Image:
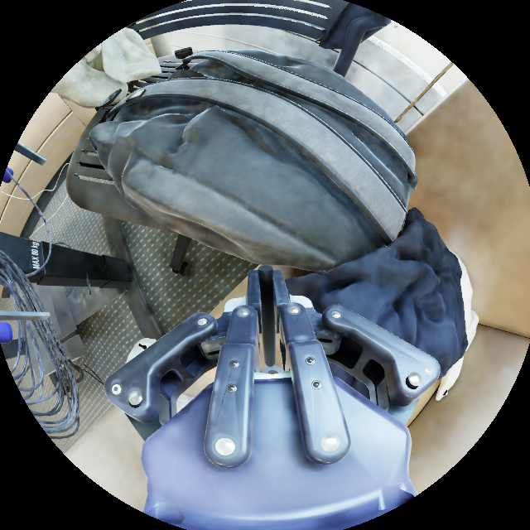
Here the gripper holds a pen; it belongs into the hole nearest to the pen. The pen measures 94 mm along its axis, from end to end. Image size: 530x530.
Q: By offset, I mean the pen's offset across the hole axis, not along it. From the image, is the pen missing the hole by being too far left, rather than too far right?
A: Yes
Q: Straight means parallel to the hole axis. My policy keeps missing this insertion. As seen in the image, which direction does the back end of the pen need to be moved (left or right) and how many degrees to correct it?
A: Right, 7.6 degrees
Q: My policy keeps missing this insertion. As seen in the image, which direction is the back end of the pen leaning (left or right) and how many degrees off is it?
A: Left, 7.6 degrees
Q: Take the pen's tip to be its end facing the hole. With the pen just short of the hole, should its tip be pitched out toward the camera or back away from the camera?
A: Out toward the camera
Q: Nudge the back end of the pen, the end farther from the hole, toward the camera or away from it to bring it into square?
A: Away from it
